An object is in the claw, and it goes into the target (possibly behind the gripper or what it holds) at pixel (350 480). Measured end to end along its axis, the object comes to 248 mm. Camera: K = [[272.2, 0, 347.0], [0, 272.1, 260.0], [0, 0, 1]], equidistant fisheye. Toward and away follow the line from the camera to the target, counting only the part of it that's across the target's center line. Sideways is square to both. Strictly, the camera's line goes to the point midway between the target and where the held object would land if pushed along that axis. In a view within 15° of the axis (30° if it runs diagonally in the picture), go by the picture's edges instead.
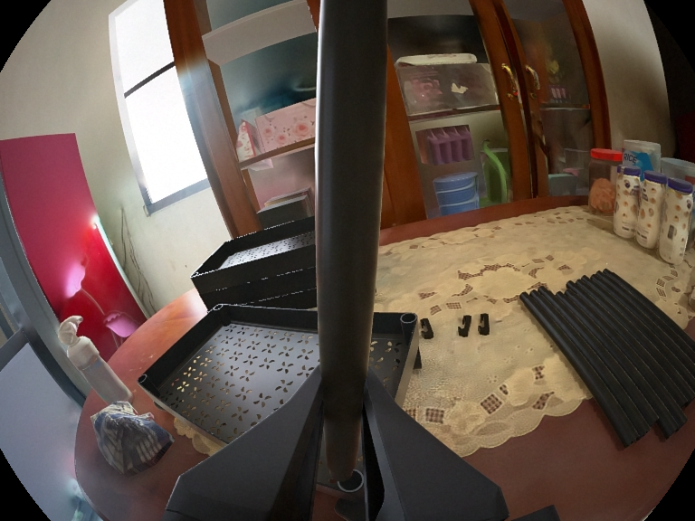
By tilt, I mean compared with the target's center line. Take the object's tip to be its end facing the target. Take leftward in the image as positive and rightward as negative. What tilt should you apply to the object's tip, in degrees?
-13°

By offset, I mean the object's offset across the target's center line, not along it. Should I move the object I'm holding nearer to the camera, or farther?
I should move it nearer.

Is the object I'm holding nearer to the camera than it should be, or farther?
It's farther than it should be.

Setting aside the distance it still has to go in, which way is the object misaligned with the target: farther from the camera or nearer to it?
Farther

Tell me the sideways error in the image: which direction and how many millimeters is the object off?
Left, 1.5 mm

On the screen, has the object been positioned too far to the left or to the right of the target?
It has been positioned too far to the left.

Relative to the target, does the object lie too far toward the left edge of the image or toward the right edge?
It lies too far toward the left edge.
